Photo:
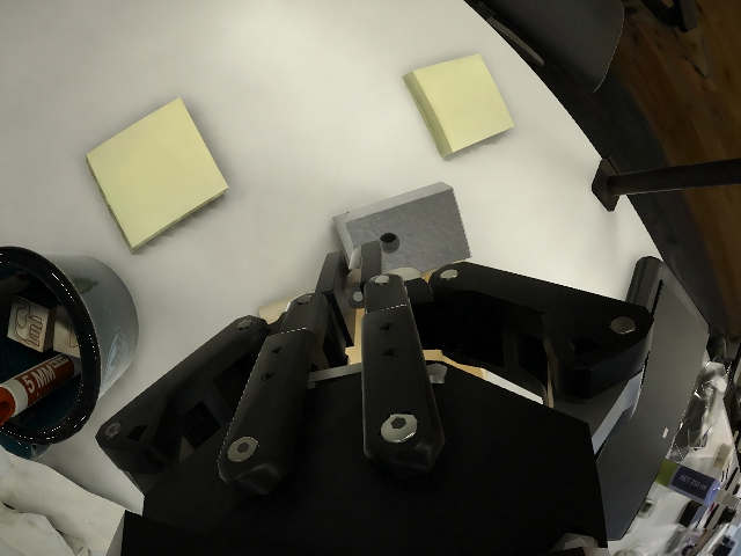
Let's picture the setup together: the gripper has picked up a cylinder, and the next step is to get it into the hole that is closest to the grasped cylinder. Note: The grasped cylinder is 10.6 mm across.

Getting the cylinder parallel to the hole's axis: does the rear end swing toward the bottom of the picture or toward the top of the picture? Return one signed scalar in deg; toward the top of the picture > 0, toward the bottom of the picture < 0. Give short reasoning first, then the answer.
Leading end at (363,257)
30 mm back along its center line: (359,281)
If it were straight, that would be at (360,279)
The difference has a component of 2.2 px toward the bottom of the picture
At about 2.46 px/mm, that's 2.2 / 2.46 = 0.9 mm
Its rear end leans asin(0.9 / 30) = 2° that way, so its leading end points toward the top of the picture
So: 2
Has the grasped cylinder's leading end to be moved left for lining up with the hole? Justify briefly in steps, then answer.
Leading end at (363,257), hole at (389,243)
Gap along the axis ≈ 27.2 mm
Pushed straight in, it lands at (365,242)
Its miss has a component of 24.1 px left
Scale that way ≈ 1.9 px/mm
Offset = 24.1 / 1.9 = 12.7 mm
So: No
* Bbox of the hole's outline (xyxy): [378, 232, 399, 253]
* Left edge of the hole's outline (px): (378,243)
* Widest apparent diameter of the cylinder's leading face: 23 px
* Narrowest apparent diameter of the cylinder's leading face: 22 px
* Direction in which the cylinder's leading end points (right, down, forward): [0.02, -0.36, 0.93]
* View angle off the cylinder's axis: 18°
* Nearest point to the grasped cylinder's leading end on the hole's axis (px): (390,257)
